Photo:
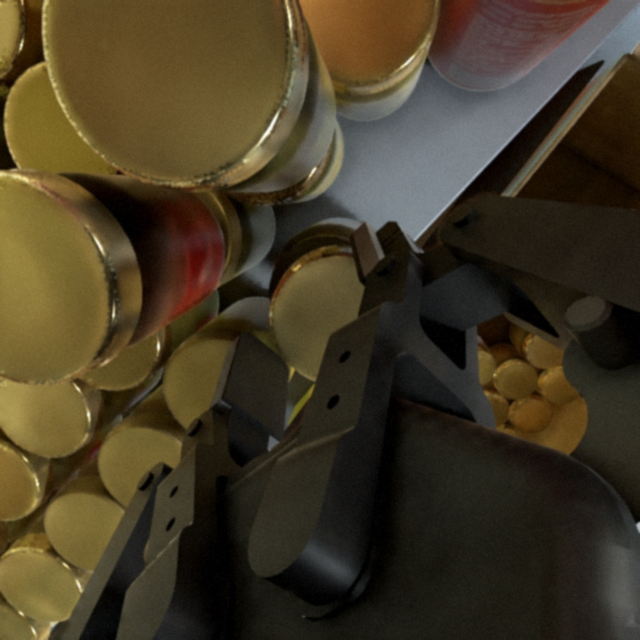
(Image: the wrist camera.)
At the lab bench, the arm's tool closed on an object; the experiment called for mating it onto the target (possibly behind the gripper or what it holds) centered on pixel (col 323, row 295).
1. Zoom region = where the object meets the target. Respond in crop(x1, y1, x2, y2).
crop(240, 110, 510, 380)
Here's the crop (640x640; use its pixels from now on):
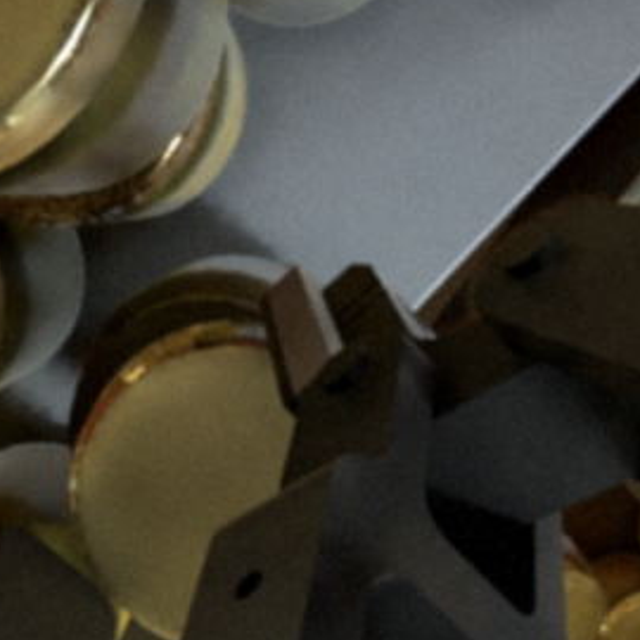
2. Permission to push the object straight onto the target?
No. Swing the object's tail end 4 deg up in the image, pivoting on its leading end. Move the object 8.0 mm left and 4.8 mm up in the image. Then slide it straight on.
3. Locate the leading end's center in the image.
(241, 484)
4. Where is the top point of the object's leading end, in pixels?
(242, 318)
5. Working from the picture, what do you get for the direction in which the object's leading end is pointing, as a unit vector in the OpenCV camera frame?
[0.15, -0.34, 0.93]
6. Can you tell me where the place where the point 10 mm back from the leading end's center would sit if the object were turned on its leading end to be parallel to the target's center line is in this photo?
(235, 503)
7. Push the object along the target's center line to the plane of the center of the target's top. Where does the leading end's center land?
(246, 468)
